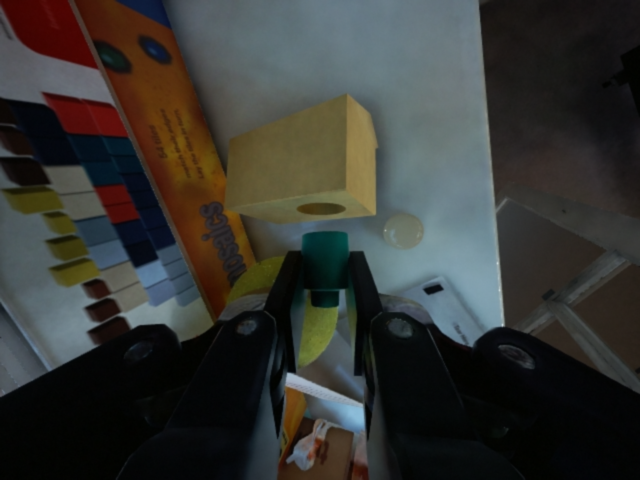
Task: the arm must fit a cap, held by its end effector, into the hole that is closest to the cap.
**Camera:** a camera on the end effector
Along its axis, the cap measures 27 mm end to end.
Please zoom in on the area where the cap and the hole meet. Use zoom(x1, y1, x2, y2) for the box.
zoom(270, 170, 440, 340)
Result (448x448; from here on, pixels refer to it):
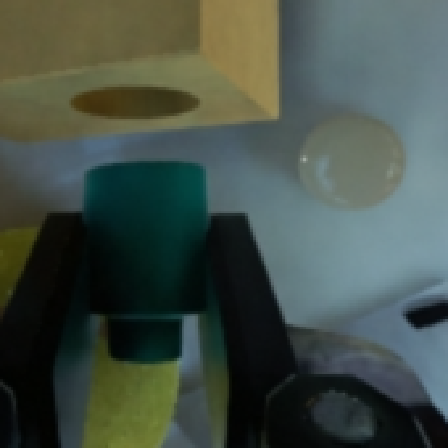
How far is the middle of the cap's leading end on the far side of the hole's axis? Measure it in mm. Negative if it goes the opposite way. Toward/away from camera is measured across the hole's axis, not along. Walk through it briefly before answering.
Leading end at (144,168), hole at (134,104)
Gap along the axis ≈ 10.3 mm
Pushed straight in, it lands at (145,101)
Its miss has a component of 3.2 px closer to the camera
Scale that way ≈ 1.75 px/mm
Offset = 3.2 / 1.75 = 1.8 mm
Answer: -1.8
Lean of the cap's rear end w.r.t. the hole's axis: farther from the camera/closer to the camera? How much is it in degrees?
0°
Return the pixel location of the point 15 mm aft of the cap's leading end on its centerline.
(144,271)
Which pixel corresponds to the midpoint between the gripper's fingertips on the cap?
(147,268)
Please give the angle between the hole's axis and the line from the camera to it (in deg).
75
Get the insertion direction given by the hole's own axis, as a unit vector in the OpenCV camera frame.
[0.02, -0.99, 0.12]
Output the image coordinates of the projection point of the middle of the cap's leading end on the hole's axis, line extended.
(132,170)
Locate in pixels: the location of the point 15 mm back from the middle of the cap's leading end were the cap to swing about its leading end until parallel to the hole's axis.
(142,271)
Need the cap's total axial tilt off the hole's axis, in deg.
1
